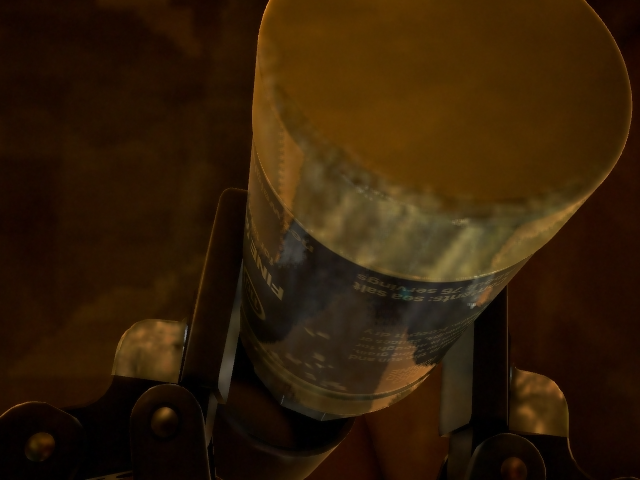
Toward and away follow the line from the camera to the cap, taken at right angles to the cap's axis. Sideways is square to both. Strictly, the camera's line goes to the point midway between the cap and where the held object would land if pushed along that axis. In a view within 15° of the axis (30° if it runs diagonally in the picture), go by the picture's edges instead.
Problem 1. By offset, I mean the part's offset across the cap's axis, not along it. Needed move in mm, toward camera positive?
7 mm
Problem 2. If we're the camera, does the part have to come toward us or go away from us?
toward us
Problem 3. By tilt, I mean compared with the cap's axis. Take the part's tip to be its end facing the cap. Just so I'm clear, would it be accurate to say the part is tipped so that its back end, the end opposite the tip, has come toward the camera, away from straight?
Yes
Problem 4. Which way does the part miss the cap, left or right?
right
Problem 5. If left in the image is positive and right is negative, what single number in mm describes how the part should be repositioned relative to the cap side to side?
+4 mm
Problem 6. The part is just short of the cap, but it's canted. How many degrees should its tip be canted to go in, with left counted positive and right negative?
+6°
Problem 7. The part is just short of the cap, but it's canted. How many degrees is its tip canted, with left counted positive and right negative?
-6°
